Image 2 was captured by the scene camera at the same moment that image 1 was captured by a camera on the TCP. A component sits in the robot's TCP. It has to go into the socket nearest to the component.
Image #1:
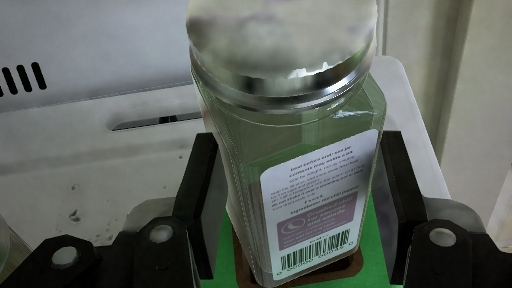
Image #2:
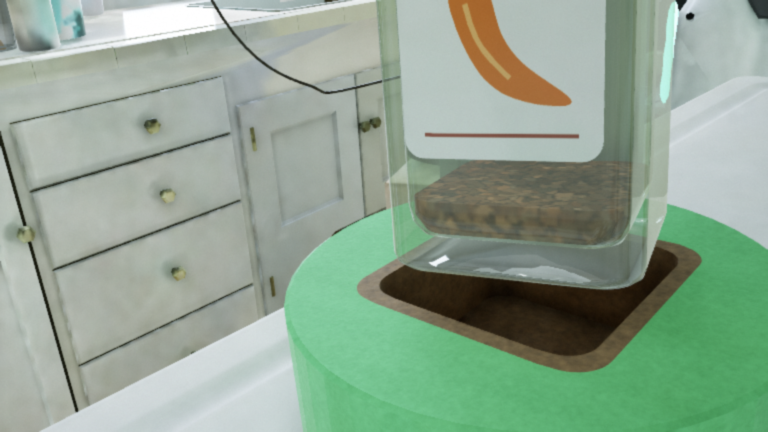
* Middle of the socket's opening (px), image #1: [292, 228]
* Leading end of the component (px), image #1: [290, 226]
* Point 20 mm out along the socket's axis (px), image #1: [286, 200]
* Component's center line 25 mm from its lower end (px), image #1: [288, 194]
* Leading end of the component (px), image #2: [536, 244]
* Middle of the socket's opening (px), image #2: [528, 270]
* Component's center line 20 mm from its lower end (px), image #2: [534, 135]
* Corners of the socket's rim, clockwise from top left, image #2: [366, 288], [494, 210], [688, 254], [580, 365]
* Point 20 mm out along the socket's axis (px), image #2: [528, 167]
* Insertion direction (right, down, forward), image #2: [0.08, 0.92, 0.38]
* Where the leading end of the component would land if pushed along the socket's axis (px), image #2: [536, 267]
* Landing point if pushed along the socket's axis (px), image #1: [291, 233]

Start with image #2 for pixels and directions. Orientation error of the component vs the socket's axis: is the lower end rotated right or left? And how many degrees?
1° right

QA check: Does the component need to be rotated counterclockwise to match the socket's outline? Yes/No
No

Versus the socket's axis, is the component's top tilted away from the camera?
Yes

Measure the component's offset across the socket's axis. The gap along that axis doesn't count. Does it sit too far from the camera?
Yes.

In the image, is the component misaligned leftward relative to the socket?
No

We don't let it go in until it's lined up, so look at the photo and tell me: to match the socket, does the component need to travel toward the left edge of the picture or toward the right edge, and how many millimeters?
Toward the left edge, 1.4 mm

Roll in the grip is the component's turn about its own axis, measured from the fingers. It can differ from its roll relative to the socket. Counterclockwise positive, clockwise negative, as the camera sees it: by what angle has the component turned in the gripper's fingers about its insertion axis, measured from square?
24°

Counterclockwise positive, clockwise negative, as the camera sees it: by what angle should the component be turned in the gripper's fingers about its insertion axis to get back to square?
-24°

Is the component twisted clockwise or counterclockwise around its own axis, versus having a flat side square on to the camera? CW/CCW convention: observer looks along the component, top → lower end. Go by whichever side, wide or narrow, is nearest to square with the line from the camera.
Clockwise
